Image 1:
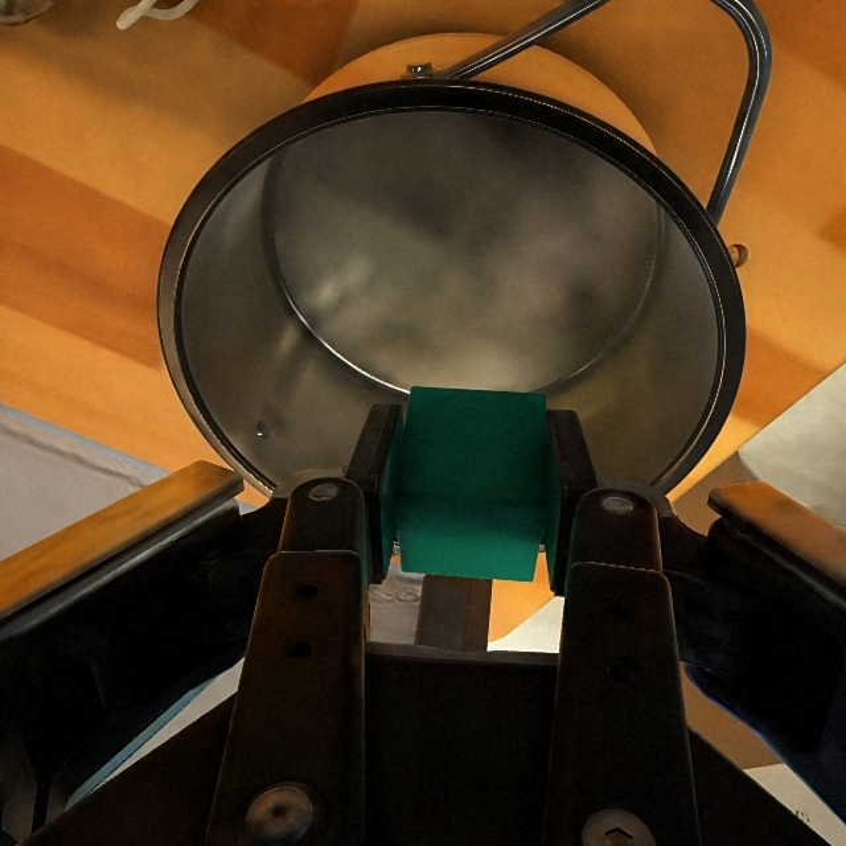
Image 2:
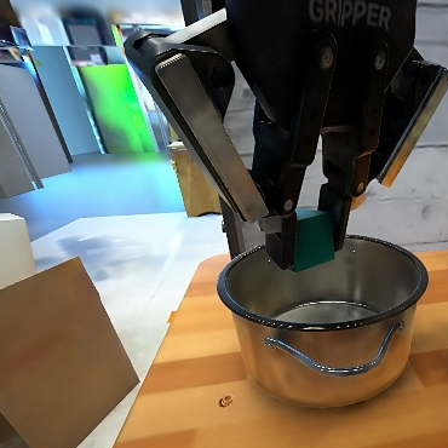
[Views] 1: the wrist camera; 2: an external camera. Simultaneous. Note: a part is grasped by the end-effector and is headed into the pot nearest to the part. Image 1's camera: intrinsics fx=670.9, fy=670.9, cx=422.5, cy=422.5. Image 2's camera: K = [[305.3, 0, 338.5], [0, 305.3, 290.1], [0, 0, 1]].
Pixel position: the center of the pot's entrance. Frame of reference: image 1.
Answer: [438, 389]
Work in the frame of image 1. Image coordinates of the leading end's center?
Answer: [475, 433]
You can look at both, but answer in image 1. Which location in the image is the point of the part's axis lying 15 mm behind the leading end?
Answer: [471, 486]
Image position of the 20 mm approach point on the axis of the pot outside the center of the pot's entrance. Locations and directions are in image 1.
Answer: [428, 450]
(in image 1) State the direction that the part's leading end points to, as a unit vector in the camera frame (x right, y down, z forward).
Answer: [0.11, -0.74, 0.66]
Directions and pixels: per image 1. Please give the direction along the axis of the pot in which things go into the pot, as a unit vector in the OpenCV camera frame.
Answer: [0.12, -0.67, 0.73]
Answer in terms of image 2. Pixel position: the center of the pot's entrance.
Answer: [323, 267]
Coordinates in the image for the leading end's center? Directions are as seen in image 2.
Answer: [303, 260]
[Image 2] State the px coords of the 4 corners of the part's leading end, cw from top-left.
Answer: [271, 261], [309, 250], [335, 259], [295, 273]
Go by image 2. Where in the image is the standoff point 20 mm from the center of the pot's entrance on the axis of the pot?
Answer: [322, 237]
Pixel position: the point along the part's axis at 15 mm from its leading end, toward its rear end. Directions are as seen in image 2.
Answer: [299, 237]
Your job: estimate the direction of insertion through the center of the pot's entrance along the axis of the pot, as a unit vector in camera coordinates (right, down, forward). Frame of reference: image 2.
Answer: [0.02, 0.87, 0.50]
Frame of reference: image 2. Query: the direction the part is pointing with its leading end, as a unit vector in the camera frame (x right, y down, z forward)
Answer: [0.09, 0.90, 0.43]
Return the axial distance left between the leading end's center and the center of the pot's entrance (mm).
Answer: 4
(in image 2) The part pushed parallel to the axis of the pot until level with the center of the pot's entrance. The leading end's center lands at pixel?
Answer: [303, 266]
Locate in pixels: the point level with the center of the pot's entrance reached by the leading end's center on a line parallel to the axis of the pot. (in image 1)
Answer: [476, 421]
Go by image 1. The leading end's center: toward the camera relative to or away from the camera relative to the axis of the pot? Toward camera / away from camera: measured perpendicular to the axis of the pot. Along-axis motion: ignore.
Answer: away
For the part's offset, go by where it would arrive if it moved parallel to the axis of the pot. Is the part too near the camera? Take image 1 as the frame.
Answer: No
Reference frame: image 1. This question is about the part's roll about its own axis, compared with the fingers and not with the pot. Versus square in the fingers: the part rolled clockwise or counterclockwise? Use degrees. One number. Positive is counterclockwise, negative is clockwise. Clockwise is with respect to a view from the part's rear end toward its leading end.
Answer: 0
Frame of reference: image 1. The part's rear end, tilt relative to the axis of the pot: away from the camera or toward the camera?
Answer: away
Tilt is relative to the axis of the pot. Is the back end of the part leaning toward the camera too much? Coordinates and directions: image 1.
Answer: No
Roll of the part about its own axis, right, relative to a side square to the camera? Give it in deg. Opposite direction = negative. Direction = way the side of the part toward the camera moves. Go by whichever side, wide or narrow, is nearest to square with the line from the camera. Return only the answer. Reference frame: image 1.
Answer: -1
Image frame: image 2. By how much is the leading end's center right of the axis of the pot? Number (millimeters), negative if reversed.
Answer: -13
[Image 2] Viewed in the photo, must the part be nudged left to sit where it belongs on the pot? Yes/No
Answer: No
